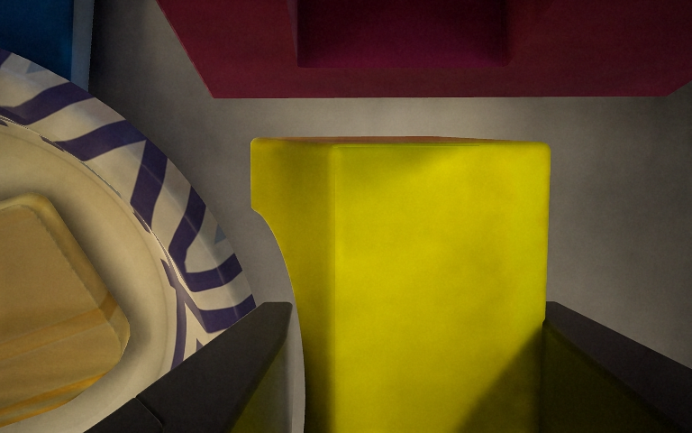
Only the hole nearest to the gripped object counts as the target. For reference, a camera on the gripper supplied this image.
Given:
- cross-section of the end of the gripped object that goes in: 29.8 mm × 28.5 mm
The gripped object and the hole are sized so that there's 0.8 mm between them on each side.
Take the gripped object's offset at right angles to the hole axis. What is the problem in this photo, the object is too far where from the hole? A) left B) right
A

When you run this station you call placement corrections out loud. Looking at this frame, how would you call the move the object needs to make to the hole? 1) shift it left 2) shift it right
2

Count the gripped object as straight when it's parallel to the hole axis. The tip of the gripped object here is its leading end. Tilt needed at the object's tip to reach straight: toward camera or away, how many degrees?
Away, 13.7°

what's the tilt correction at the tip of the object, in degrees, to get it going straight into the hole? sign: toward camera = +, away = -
-13.7°

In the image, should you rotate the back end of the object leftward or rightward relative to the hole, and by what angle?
Rightward, 2.0°

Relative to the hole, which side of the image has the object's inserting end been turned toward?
Right
